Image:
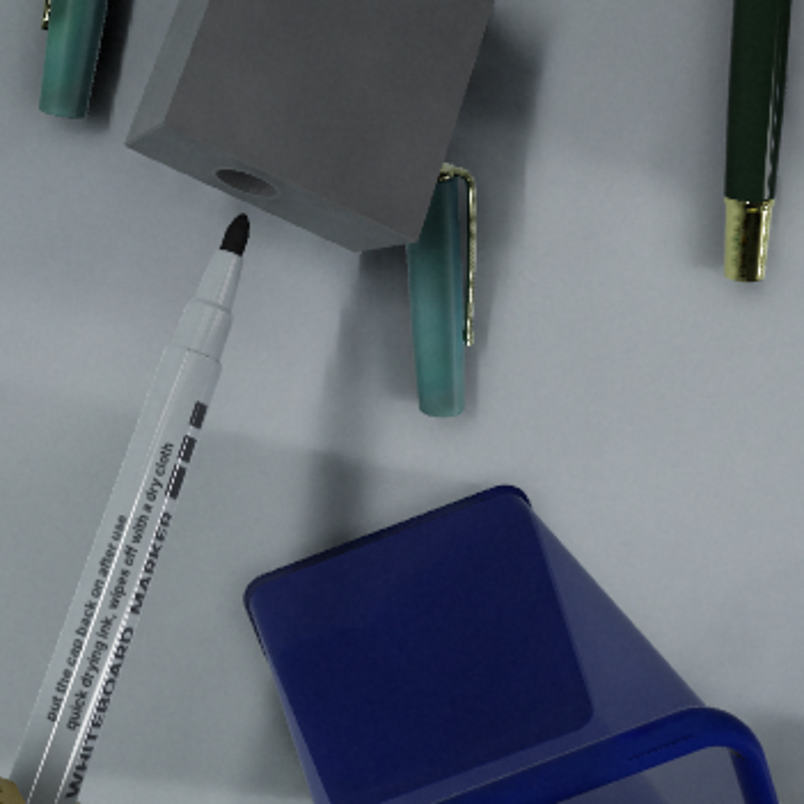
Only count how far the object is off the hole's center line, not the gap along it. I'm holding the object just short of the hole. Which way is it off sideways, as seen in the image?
Right.
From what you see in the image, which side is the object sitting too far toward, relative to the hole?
The right
